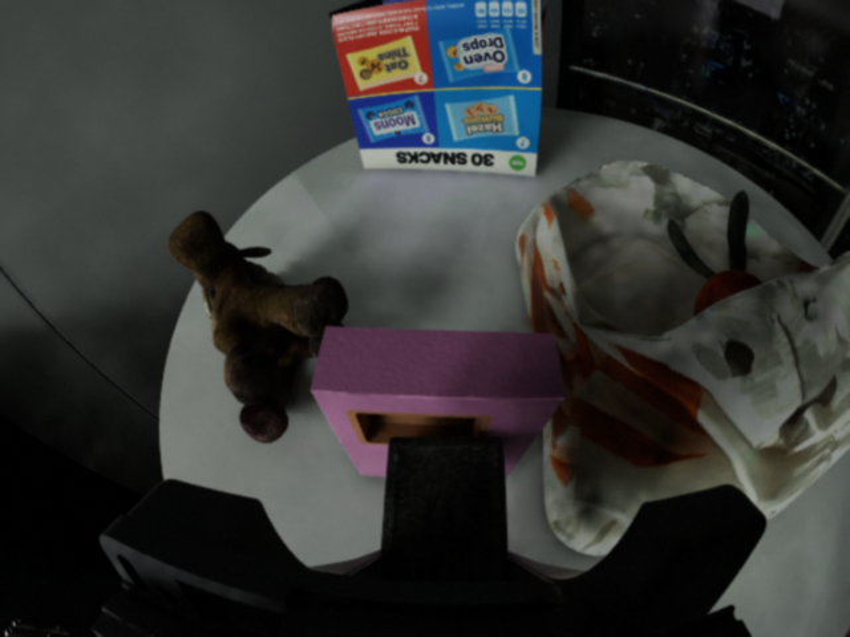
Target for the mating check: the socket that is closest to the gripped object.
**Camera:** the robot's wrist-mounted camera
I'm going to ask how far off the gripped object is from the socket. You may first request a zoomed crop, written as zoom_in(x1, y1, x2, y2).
zoom_in(330, 240, 680, 590)
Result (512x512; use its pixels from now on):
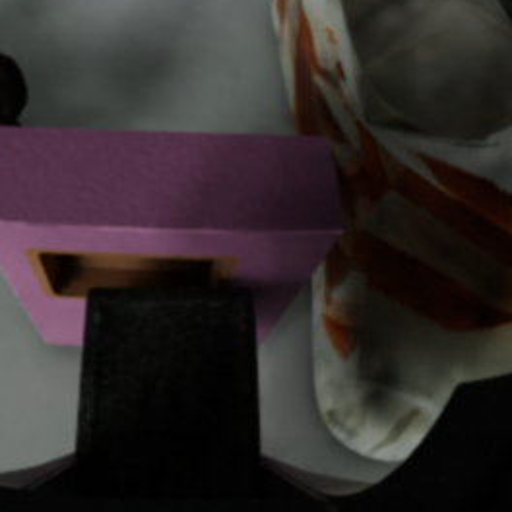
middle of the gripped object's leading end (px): (171, 302)
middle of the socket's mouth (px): (131, 280)
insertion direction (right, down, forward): [0.04, -0.78, 0.63]
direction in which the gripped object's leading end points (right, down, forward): [0.03, -0.78, 0.62]
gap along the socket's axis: 3 mm
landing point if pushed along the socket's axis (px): (171, 292)
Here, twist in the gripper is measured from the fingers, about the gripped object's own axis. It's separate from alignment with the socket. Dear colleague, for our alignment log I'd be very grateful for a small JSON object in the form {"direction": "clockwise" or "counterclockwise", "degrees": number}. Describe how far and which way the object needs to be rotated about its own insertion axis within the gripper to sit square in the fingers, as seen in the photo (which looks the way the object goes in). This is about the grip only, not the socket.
{"direction": "clockwise", "degrees": 2.4}
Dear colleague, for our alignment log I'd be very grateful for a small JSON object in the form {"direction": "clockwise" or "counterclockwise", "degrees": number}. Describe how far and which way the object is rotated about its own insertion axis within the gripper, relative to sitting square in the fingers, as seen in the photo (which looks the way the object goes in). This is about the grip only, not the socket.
{"direction": "counterclockwise", "degrees": 2.4}
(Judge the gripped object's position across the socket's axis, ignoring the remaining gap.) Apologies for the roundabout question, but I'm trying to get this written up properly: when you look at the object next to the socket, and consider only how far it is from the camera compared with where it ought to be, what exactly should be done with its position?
Move it closer to the camera
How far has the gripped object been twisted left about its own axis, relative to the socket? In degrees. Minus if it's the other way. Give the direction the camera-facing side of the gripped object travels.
4.6
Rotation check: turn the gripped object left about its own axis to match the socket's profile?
no
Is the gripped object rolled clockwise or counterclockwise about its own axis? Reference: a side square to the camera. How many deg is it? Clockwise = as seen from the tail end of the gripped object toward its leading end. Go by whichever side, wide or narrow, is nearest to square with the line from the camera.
1.9° counterclockwise
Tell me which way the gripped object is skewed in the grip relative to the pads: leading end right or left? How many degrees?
0.4° left
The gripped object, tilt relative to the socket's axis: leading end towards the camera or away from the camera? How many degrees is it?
0.5° towards
